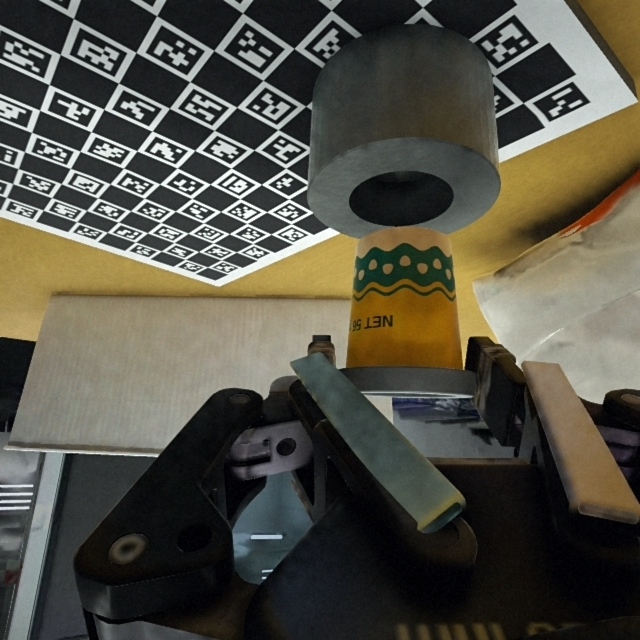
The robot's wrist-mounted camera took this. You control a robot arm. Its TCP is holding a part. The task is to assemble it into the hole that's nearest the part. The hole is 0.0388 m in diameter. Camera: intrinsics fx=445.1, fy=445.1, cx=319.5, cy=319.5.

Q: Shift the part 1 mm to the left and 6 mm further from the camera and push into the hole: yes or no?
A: No. That move goes the wrong way. Tilt the part's rear end 4.7 degrees nearer to the camera, pivoting on its leading end. Move the part 1 mm to the left and 6 mm nearer to the camera. Then guide it straight in.
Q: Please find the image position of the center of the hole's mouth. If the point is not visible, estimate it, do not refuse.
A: (400, 201)
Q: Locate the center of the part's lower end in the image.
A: (402, 244)
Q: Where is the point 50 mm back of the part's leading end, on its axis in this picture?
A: (403, 376)
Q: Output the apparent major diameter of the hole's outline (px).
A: 105 px
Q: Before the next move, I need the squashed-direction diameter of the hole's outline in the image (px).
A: 55 px
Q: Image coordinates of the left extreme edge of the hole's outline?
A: (349, 204)
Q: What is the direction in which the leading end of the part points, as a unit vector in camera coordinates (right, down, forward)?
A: [0.03, -0.98, 0.20]
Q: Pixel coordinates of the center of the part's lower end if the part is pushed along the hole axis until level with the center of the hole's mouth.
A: (402, 209)
